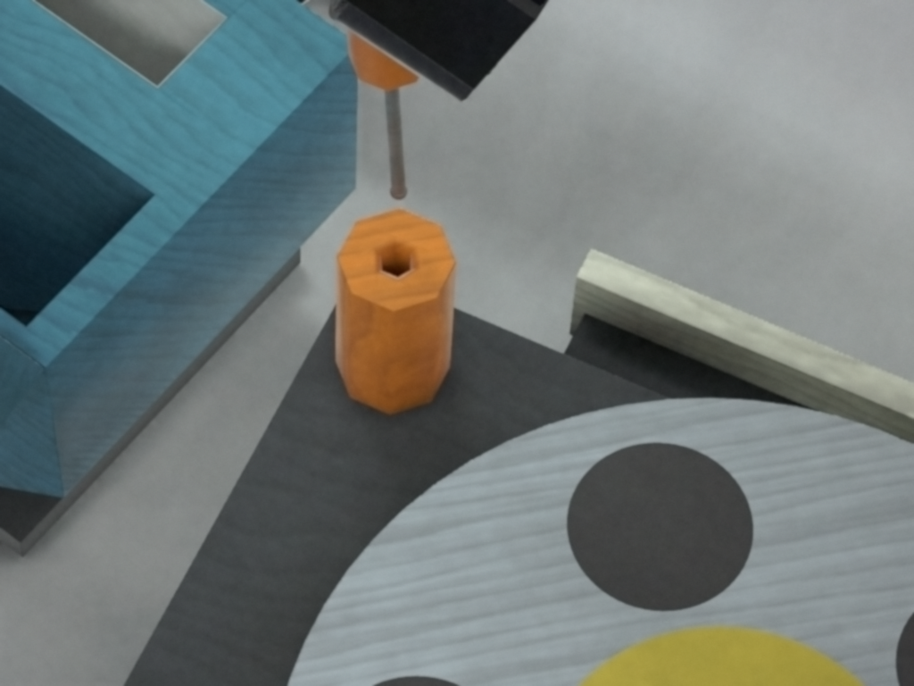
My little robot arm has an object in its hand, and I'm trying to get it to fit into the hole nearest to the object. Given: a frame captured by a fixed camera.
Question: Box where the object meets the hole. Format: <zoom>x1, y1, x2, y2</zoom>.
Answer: <zoom>250, 90, 480, 320</zoom>
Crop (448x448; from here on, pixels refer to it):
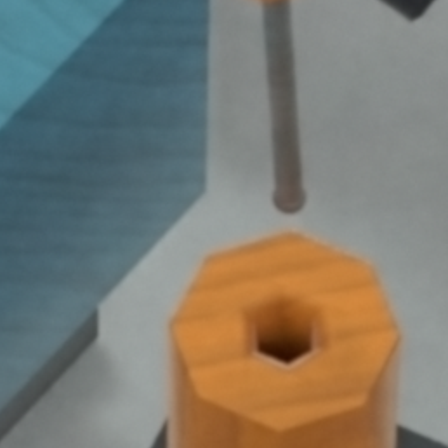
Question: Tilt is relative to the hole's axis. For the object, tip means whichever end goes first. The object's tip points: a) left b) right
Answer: b
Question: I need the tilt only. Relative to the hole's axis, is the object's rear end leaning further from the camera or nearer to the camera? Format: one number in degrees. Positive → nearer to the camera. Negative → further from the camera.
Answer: -1
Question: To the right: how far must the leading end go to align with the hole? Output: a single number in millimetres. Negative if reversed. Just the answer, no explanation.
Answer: -0.1
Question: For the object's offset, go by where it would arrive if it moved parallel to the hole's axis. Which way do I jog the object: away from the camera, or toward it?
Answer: toward
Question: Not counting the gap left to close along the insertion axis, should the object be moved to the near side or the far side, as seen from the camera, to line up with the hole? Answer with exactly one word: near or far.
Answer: near
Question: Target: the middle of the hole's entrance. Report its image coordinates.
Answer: [284, 328]
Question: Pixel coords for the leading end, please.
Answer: [290, 206]
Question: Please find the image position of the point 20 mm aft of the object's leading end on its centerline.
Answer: [283, 99]
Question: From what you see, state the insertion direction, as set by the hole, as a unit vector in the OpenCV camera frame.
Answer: [-0.03, 0.48, 0.88]
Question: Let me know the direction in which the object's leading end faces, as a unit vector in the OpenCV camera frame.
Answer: [0.02, 0.49, 0.87]
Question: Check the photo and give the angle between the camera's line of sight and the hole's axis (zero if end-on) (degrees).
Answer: 30
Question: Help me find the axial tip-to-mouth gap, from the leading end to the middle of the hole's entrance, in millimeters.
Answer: 8.4
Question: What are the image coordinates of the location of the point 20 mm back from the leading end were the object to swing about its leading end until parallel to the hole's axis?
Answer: [293, 102]
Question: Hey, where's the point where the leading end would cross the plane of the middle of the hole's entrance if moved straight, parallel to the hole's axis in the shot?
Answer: [288, 248]
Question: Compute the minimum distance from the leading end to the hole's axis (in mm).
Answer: 9.4
